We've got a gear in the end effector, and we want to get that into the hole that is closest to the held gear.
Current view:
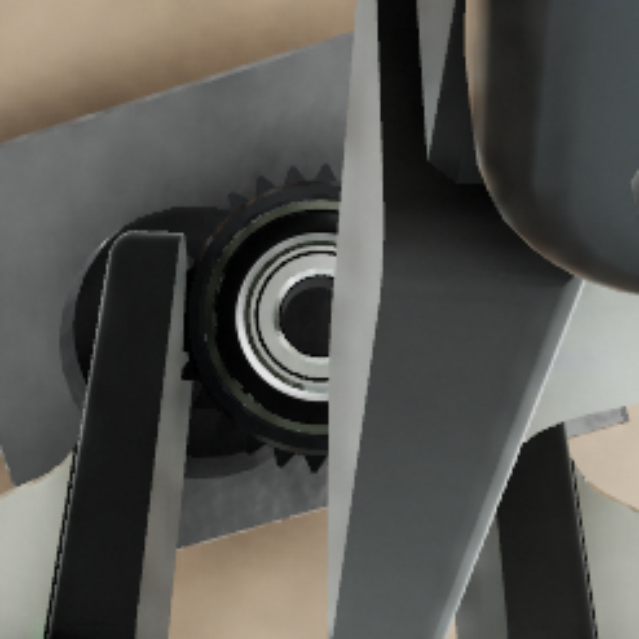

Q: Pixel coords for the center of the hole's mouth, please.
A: (197, 344)
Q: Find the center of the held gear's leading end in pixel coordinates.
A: (317, 323)
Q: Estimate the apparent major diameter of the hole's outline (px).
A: 277
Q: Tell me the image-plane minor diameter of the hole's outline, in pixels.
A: 269
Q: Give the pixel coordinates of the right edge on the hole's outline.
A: (336, 345)
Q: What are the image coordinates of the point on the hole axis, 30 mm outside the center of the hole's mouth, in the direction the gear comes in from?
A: (164, 421)
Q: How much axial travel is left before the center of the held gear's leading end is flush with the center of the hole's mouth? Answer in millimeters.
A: Can't tell exactly from nearly end-on: roughly 0 to 8 mm. A look from the side would settle it.
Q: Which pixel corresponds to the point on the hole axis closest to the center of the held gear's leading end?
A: (193, 354)
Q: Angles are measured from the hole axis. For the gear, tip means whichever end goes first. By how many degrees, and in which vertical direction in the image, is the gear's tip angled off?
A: 14° down
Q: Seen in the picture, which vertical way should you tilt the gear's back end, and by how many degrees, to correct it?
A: Down, 14°
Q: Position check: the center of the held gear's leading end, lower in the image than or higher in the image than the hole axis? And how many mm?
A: 3 mm higher
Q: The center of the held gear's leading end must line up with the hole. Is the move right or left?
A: left
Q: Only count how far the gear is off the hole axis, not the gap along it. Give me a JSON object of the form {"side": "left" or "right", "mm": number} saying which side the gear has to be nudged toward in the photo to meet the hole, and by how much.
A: {"side": "left", "mm": 13}
